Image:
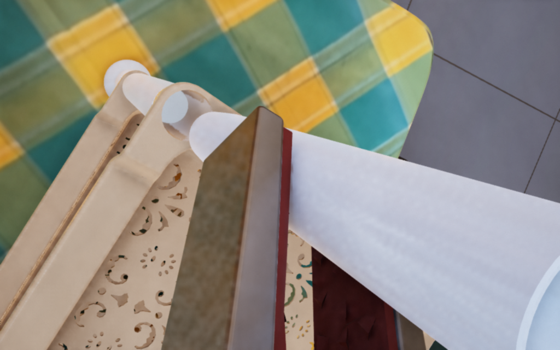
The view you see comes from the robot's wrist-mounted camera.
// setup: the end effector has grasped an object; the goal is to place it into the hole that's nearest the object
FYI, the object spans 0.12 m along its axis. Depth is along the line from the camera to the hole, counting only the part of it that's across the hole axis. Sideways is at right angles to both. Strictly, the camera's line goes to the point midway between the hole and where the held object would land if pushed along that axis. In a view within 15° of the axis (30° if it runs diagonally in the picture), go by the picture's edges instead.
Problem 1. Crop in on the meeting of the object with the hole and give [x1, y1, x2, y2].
[120, 40, 280, 200]
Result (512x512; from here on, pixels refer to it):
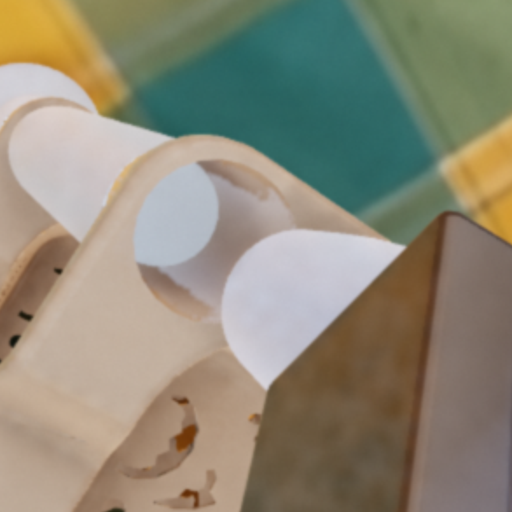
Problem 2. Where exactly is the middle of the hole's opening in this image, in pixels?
x=216, y=242
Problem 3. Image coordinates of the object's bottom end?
x=299, y=309
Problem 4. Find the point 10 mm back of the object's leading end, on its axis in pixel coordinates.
x=329, y=324
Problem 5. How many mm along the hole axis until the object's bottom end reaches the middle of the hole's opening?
Hard to tell when looking along the axis: roughly 0 to 15 mm. A look from the side would help.
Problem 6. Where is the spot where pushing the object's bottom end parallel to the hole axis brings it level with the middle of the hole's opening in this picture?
x=268, y=290
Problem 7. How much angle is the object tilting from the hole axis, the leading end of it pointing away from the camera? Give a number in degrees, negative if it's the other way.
+1
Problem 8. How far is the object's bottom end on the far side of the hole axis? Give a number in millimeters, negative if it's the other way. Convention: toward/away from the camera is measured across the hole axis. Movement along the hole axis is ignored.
+7.0
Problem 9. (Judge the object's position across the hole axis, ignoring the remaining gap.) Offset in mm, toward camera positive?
-7.0 mm
